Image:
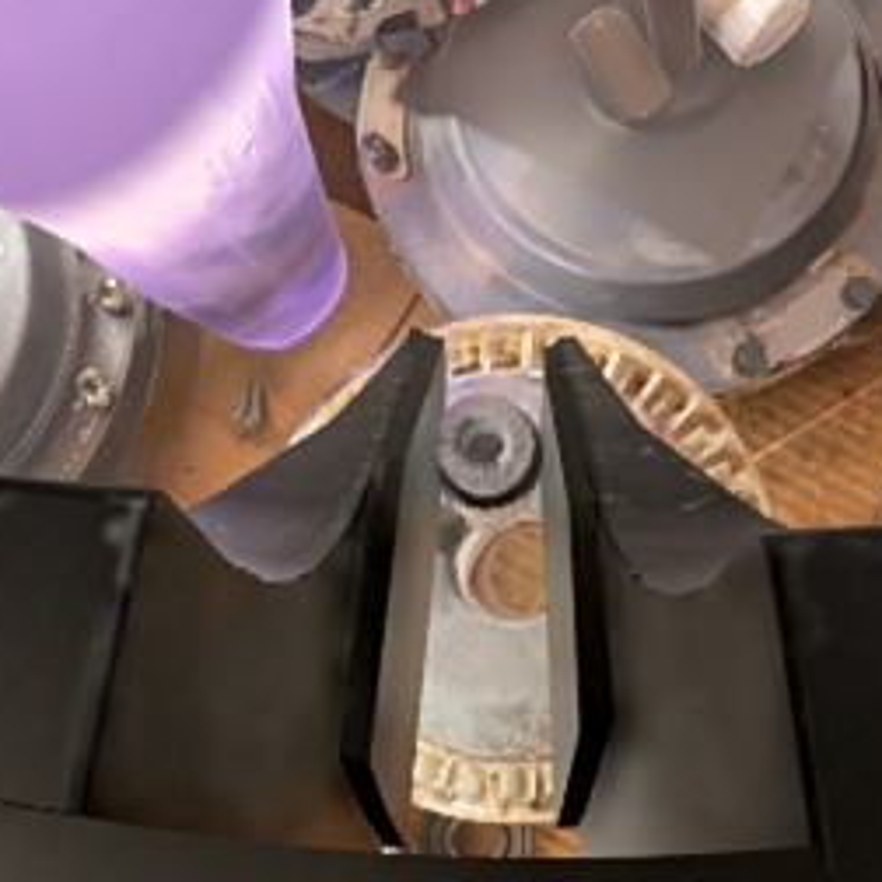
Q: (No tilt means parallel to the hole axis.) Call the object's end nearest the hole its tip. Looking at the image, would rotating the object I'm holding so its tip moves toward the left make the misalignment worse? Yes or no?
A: Yes

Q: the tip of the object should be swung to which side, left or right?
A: right

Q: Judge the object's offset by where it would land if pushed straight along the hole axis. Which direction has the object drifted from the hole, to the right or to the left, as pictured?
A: It has drifted to the left.

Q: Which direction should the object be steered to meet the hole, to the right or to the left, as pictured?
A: It should be steered to the right.

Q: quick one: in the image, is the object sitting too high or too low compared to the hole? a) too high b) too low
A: a

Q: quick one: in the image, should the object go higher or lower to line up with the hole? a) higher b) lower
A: b
